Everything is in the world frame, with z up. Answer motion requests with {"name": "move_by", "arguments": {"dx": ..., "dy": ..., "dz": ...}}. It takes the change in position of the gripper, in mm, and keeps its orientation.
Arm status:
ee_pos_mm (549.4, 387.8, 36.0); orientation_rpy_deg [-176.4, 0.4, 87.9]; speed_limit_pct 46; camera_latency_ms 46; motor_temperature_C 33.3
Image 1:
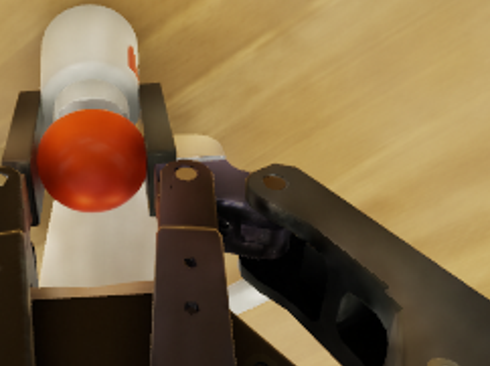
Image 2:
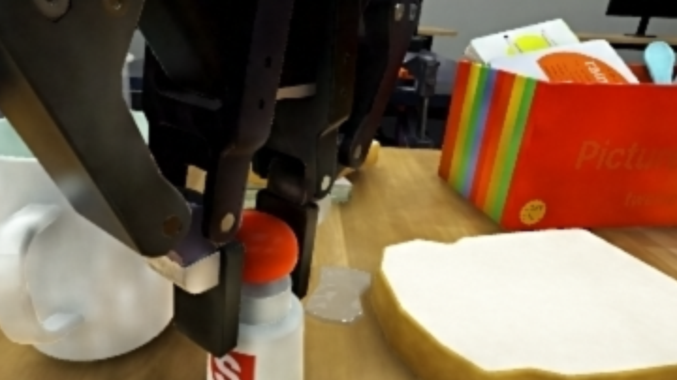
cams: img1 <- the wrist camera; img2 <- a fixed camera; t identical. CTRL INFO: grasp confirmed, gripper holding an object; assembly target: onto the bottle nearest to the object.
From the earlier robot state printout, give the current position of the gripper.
(549.4, 387.8, 36.0)
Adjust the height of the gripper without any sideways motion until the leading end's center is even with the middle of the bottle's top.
{"name": "move_by", "arguments": {"dx": 0.0, "dy": 0.0, "dz": -6.7}}
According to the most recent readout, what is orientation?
[-176.4, 0.4, 87.9]
